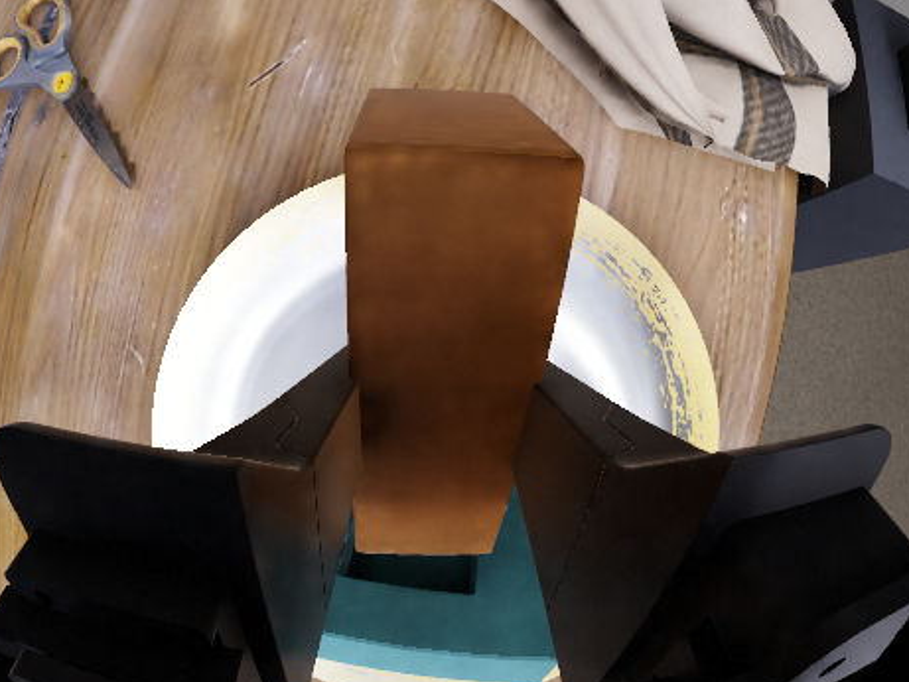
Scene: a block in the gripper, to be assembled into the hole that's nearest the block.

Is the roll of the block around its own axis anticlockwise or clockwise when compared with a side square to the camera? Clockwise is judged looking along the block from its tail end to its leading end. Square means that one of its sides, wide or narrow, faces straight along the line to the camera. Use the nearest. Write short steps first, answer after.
Across its leading end, its midline runs from (362,474) to (482,476)
Square to the camera, that would run from (363,470) to (482,480)
So it's rolled about 6° anticlockwise
Final answer: anticlockwise
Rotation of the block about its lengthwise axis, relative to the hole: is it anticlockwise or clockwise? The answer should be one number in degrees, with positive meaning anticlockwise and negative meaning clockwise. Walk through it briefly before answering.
Across its leading end, its midline runs from (362,474) to (482,476)
Matched to the hole, that would run from (363,467) to (482,483)
So it's rolled about 8° anticlockwise
Final answer: +8
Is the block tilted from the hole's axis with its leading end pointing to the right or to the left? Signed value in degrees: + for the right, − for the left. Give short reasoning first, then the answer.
Leading end at (422,476)
50 mm back along its center line: (436,335)
If it were straight, that would be at (436,335)
The difference has a component of 0.2 px to the left
At about 4.5 px/mm, that's 0.2 / 4.5 = 0.0 mm
Its tail end leans asin(0.0 / 50) = 0° that way
Final answer: 0
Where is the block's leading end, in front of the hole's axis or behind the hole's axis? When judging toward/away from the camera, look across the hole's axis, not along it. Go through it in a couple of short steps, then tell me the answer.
Leading end at (422,476), hole at (419,505)
Gap along the axis ≈ 17.3 mm
Pushed straight in, it lands at (418,510)
Its miss has a component of 4.3 px toward the viewer
Scale that way ≈ 2.59 px/mm
Offset = 4.3 / 2.59 = 1.7 mm
Final answer: in front
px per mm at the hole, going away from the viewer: 2.6
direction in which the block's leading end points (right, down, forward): [-0.02, 0.89, 0.45]
